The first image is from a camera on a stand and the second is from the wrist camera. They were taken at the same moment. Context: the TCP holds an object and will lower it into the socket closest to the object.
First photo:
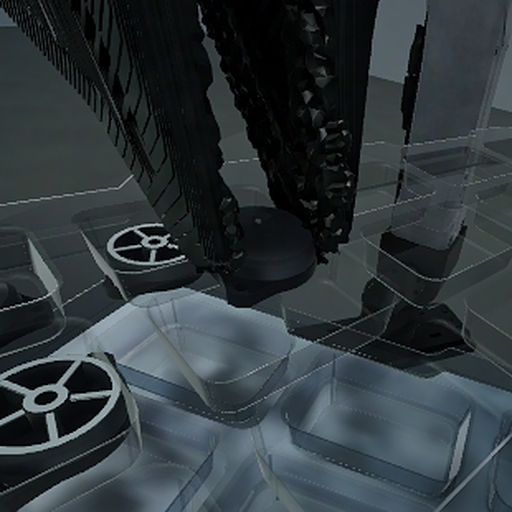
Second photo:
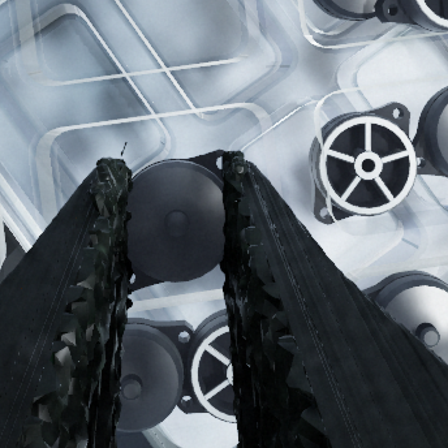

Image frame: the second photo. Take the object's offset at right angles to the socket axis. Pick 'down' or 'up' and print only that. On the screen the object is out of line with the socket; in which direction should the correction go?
up
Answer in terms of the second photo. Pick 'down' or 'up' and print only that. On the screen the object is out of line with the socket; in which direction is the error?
down
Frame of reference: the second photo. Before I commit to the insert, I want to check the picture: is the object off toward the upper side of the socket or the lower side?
It's off toward the lower side in the picture.
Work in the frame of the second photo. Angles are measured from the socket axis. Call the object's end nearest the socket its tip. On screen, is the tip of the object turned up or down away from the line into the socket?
down
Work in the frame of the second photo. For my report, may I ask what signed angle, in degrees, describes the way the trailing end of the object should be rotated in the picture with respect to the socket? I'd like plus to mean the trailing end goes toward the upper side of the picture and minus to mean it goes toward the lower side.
-5°
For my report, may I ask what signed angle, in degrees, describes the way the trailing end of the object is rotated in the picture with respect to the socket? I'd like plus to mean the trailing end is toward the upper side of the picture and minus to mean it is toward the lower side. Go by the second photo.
+5°
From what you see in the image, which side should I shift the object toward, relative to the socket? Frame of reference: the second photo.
The left
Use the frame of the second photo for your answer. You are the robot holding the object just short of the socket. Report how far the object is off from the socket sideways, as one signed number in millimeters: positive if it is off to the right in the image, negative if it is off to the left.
+2.4 mm
